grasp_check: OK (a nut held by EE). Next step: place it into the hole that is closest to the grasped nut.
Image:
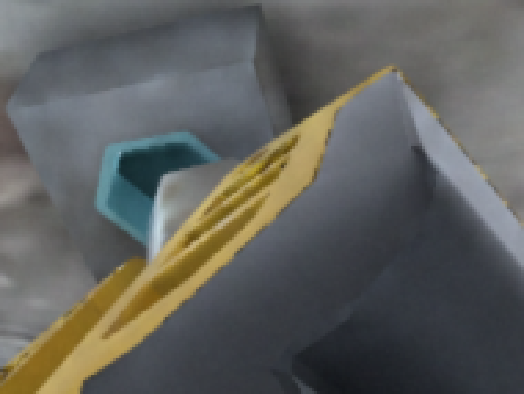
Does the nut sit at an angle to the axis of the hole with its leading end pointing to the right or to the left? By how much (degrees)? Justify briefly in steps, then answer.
Leading end at x=214, y=212
10 mm back along its center line: x=219, y=262
If it were straight, that would be at x=207, y=262
The difference has a component of 11.8 px to the right
At about 7.68 px/mm, that's 11.8 / 7.68 = 1.5 mm
Its rear end leans asin(1.5 / 10) = 9° that way, so its leading end points to the left
So: 9° left
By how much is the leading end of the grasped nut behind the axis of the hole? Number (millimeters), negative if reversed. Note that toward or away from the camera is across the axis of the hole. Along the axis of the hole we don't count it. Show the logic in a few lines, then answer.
Leading end at x=214, y=212, hole at x=169, y=196
Gap along the axis ≈ 5.2 mm
Pushed straight in, it lands at x=218, y=188
Its miss has a component of 16.5 px toward the viewer
Scale that way ≈ 5.14 px/mm
Offset = 16.5 / 5.14 = 3.2 mm
So: -3.2
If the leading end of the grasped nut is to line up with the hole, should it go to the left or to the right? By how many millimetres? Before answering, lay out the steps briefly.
Leading end at x=214, y=212, hole at x=169, y=196
Gap along the axis ≈ 5.2 mm
Pushed straight in, it lands at x=218, y=188
Its miss has a component of 46.6 px to the right
Scale that way ≈ 6.78 px/mm
Offset = 46.6 / 6.78 = 6.9 mm
So: 6.9 mm left
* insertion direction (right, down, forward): [0.06, -0.57, 0.82]
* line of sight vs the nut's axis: 42°
